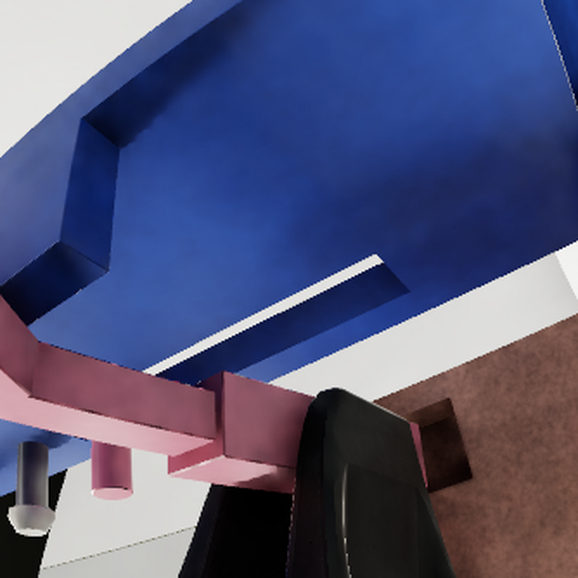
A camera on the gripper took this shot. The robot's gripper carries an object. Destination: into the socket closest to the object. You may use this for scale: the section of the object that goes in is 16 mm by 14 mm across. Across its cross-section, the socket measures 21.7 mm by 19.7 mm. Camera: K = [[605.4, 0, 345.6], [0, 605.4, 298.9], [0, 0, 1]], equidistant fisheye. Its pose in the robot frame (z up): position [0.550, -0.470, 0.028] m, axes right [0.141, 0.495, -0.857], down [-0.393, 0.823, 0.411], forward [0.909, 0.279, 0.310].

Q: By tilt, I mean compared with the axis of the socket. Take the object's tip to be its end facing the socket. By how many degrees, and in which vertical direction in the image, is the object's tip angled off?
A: 10° up

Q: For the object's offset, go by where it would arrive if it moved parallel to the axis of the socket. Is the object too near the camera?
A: No

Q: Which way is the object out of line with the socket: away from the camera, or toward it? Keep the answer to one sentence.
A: It is out of line away from the camera.

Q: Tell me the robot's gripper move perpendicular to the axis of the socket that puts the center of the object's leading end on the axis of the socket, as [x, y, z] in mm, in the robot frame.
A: [1.7, -1.3, -4.2]

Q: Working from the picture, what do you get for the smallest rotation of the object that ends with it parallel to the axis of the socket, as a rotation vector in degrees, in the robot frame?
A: [11, -8, 0]

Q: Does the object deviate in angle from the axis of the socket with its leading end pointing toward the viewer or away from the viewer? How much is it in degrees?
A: toward, 10 deg

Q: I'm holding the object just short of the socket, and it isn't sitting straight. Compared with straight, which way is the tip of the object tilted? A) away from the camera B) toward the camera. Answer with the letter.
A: B

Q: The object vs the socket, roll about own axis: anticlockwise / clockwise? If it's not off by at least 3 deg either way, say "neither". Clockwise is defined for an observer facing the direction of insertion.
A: clockwise

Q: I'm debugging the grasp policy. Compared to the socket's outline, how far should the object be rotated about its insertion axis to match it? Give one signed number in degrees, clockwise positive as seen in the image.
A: -7°

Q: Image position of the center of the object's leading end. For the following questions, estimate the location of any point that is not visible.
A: (393, 464)

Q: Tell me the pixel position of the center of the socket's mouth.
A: (417, 453)

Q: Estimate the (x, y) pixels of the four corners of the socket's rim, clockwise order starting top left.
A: (366, 429), (450, 396), (473, 478), (383, 508)

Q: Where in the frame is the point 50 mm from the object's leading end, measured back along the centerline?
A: (203, 427)

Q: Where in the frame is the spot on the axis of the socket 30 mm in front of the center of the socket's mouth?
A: (354, 419)

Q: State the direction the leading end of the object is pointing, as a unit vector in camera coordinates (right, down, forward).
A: [0.67, 0.30, 0.68]

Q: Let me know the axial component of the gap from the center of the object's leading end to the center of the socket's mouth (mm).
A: 5 mm

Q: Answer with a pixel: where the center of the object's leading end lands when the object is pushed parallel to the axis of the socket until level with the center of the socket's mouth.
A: (402, 467)

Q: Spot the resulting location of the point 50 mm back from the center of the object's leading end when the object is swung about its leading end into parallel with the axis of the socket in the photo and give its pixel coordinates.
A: (255, 398)
